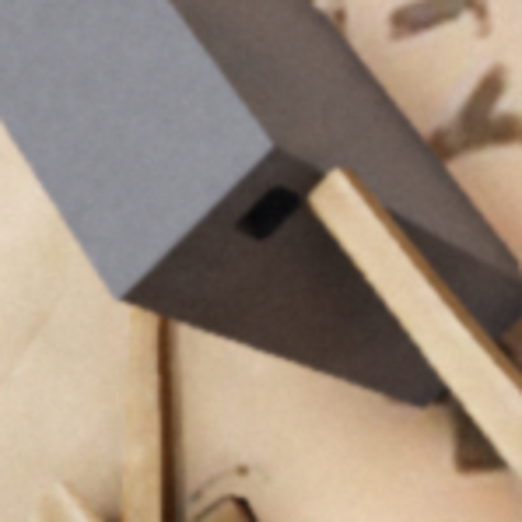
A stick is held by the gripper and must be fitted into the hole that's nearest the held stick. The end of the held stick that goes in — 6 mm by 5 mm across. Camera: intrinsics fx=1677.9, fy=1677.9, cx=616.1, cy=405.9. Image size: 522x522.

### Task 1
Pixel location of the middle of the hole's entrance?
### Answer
(269, 213)

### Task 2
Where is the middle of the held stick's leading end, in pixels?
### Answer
(330, 185)

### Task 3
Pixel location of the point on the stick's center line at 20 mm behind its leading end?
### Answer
(450, 335)

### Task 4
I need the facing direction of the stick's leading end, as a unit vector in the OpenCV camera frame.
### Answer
[-0.62, -0.76, 0.19]

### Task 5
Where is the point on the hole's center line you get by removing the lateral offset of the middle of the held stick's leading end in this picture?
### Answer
(280, 229)

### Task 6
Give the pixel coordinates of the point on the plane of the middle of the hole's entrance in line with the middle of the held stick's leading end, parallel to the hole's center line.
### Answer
(319, 170)

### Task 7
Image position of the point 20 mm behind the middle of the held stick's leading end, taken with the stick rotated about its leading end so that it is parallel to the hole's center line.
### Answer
(434, 327)

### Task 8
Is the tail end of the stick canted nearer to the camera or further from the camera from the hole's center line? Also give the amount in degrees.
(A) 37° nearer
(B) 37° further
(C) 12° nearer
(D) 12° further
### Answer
D

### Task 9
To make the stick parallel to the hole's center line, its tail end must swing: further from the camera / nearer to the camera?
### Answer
Nearer

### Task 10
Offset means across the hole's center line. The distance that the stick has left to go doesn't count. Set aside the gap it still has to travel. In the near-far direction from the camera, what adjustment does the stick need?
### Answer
Move it farther from the camera.

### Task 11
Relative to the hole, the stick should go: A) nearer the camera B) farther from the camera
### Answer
B

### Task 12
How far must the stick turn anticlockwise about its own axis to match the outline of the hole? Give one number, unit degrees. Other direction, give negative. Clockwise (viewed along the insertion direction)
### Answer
-9

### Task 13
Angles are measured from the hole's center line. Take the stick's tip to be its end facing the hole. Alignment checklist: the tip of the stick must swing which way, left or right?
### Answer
right

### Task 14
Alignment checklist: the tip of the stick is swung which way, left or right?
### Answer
left

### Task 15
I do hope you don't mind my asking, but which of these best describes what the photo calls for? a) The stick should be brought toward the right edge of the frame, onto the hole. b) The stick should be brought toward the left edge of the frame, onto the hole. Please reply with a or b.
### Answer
b

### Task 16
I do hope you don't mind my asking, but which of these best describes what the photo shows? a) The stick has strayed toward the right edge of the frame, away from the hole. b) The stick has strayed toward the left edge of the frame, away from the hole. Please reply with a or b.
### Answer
a
